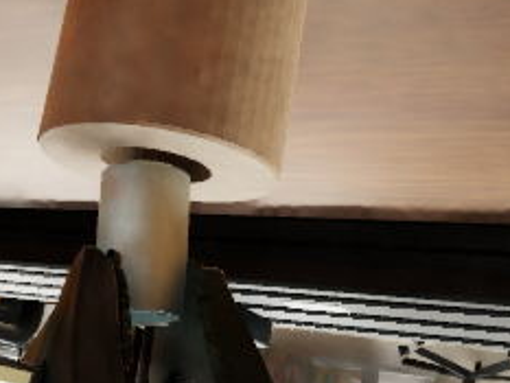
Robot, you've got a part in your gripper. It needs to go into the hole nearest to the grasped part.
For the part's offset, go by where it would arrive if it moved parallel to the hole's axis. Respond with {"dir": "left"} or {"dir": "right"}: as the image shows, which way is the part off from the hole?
{"dir": "left"}
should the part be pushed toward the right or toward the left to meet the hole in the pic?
toward the right
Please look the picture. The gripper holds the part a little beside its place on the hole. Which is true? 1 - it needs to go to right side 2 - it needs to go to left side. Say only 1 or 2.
1
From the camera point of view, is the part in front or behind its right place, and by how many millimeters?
In front, 2 mm
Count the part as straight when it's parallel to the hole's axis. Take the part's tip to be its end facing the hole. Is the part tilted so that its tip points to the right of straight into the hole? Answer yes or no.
no
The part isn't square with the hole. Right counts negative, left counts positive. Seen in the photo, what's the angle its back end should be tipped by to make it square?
7°
